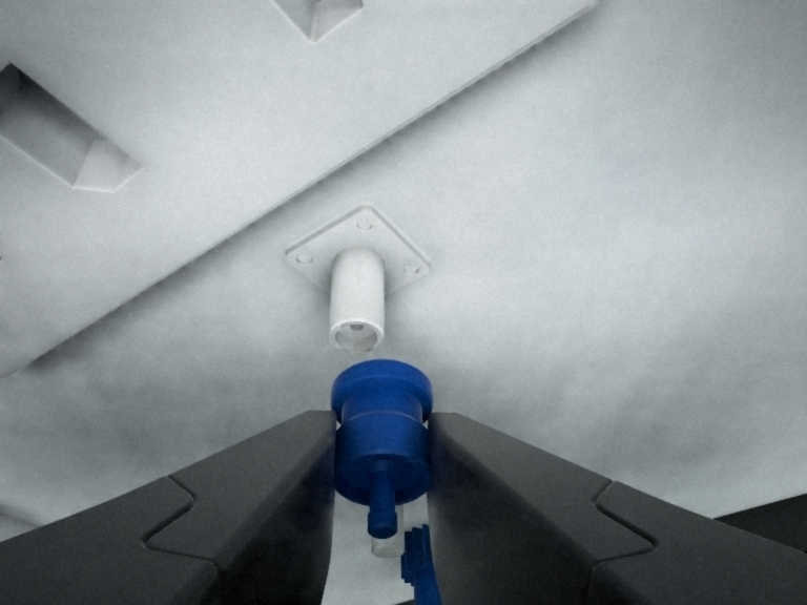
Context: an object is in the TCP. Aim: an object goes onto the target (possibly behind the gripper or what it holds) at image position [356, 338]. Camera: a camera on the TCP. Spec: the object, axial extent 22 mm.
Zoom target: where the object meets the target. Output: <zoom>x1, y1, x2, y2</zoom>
<zoom>170, 235, 540, 605</zoom>
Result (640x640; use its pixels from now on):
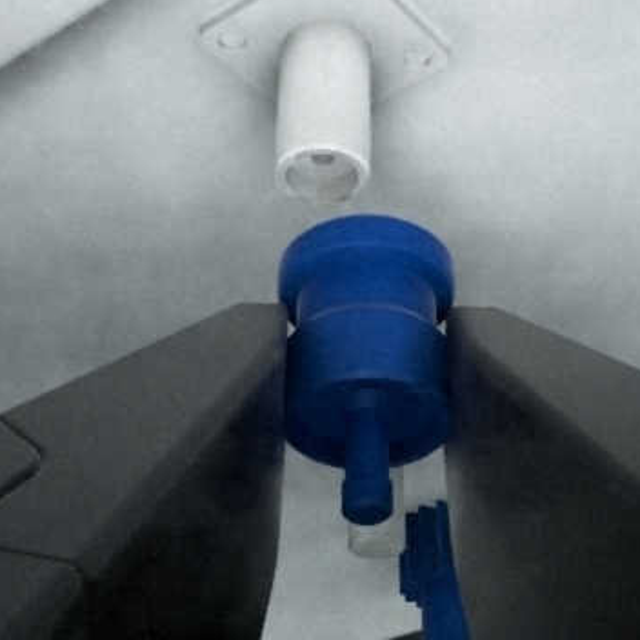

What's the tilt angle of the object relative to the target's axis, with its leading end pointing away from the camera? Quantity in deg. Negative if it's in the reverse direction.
+5

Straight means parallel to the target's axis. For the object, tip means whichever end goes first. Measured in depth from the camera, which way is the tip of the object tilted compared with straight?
Away from the camera

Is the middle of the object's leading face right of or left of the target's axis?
right

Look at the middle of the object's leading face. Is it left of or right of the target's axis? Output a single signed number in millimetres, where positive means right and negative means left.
+3.8

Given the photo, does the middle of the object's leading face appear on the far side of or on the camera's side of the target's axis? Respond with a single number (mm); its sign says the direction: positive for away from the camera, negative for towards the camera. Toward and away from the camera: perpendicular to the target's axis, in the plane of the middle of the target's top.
+2.4

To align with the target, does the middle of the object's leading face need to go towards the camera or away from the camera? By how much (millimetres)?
towards, 2.4 mm
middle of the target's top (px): (322, 177)
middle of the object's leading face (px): (366, 269)
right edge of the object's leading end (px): (453, 269)
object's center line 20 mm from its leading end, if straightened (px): (367, 499)
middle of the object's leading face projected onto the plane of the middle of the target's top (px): (366, 195)
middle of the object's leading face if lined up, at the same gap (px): (320, 252)
